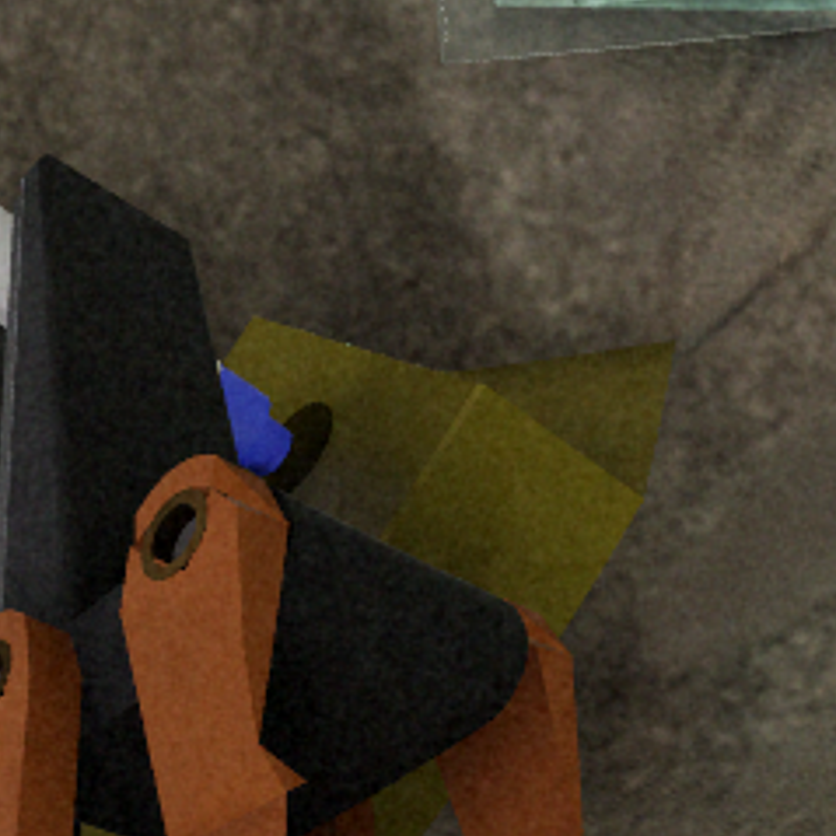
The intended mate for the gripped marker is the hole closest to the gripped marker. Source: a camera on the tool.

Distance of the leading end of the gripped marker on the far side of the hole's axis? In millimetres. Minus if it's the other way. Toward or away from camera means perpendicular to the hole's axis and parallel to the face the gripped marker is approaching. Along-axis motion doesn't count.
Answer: 1

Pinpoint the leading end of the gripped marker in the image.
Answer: (273, 453)

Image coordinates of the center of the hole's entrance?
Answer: (291, 452)

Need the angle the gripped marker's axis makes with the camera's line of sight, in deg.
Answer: 64

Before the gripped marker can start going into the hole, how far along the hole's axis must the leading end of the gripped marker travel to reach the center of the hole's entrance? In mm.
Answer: 2 mm

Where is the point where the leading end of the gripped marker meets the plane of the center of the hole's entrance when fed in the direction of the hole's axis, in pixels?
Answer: (282, 459)
